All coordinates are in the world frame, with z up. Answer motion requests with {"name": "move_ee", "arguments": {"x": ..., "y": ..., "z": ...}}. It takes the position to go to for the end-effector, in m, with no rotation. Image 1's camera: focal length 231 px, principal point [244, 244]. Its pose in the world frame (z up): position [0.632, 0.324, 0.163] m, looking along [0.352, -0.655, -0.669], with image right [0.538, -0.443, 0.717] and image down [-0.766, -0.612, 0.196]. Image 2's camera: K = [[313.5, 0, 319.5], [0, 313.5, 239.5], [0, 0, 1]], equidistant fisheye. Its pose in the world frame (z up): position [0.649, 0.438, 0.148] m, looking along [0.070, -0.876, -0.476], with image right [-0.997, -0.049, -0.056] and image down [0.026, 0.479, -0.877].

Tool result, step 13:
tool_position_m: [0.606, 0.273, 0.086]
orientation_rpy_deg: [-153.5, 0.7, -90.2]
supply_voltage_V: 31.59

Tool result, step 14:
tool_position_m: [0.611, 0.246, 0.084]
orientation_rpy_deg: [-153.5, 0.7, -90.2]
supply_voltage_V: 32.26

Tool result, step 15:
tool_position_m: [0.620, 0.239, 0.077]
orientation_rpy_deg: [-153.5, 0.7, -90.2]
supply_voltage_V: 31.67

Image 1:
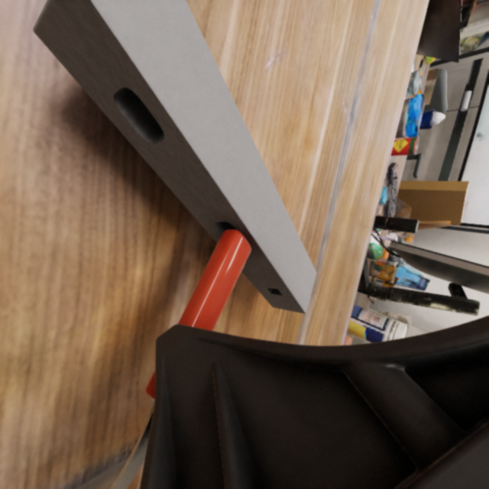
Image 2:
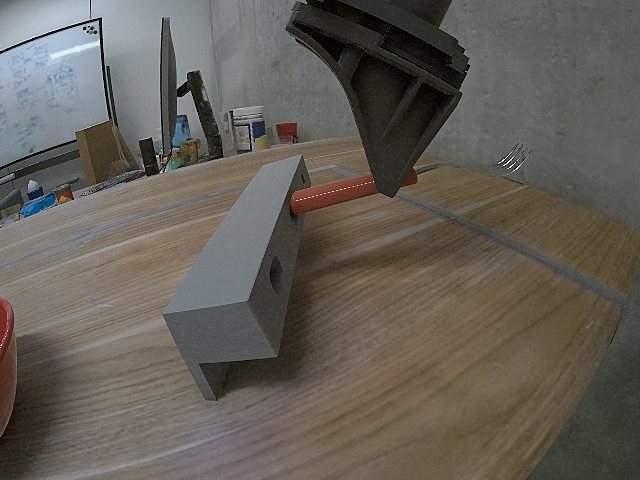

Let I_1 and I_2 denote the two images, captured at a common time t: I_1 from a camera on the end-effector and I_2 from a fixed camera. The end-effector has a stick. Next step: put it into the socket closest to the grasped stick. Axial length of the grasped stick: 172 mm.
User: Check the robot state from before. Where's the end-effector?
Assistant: [0.620, 0.239, 0.077]
